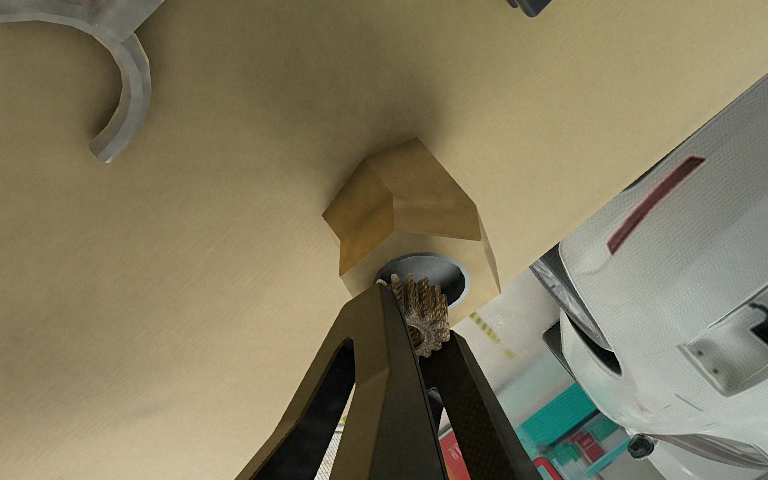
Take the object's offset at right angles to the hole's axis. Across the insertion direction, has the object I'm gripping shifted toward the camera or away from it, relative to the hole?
It has shifted away from the camera.
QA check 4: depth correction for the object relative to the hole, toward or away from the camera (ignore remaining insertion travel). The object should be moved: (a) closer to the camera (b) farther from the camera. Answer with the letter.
a
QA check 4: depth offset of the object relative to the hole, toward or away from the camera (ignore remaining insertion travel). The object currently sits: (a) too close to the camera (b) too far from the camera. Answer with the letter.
b
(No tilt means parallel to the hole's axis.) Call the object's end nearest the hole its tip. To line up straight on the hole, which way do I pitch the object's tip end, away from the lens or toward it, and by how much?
Toward the lens, 5°
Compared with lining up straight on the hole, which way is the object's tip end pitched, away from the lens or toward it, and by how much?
Away from the lens, 5°
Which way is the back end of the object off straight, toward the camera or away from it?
Toward the camera, by 5°.
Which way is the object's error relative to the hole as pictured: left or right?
Left
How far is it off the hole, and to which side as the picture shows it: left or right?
4 mm to the left
